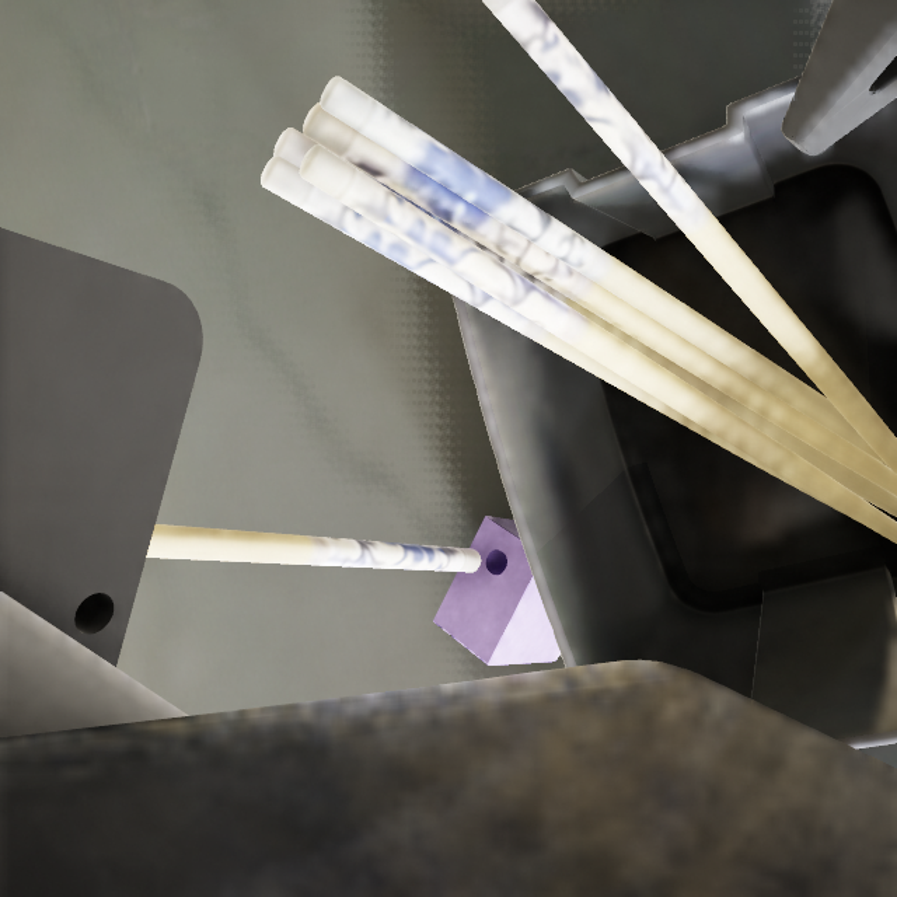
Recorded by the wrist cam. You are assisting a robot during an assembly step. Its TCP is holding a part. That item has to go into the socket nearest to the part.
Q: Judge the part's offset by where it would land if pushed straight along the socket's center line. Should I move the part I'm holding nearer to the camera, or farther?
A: I should move it nearer.

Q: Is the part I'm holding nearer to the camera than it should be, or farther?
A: It's farther than it should be.

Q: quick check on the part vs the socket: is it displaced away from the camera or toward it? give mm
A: away from the camera, 7.4 mm
